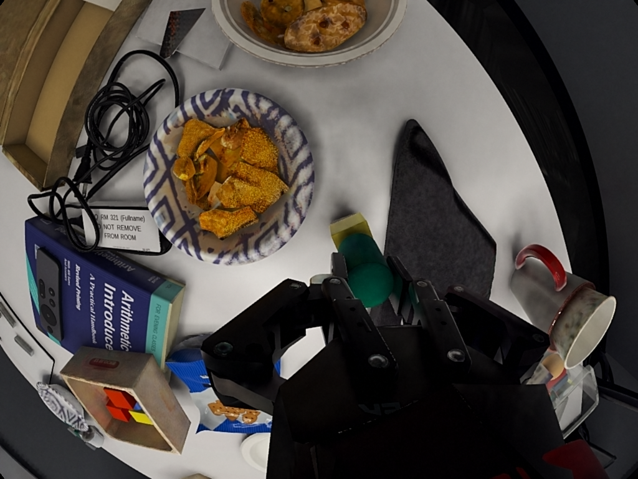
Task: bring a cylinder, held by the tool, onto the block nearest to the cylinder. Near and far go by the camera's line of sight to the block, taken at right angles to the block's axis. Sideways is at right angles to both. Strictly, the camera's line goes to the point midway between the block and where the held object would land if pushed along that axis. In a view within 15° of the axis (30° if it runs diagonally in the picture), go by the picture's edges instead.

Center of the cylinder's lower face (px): (357, 252)
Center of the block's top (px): (355, 244)
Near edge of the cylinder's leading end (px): (348, 234)
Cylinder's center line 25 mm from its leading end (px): (362, 265)
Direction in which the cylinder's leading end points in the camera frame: [0.01, -0.33, 0.94]
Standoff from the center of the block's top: 7.0 mm
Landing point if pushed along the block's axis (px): (356, 248)
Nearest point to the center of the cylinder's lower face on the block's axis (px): (357, 247)
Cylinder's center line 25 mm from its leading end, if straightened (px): (364, 265)
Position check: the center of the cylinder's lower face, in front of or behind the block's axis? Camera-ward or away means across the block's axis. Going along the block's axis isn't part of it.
Behind
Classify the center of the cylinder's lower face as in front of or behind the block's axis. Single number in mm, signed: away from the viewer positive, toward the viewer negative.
3.4
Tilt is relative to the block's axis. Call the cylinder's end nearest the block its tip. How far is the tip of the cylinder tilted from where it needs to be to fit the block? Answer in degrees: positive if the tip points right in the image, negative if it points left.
+3.8°
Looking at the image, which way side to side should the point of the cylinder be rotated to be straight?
Left
